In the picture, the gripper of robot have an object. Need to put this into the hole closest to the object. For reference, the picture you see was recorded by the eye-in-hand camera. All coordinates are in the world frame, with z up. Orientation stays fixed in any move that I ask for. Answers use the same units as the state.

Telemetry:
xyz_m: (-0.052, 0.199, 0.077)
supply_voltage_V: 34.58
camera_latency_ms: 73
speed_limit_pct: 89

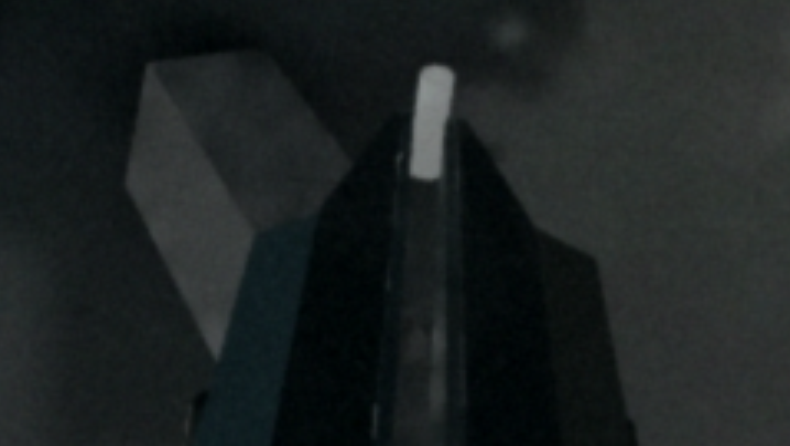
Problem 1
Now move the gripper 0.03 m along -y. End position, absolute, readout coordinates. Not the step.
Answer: (-0.052, 0.169, 0.077)
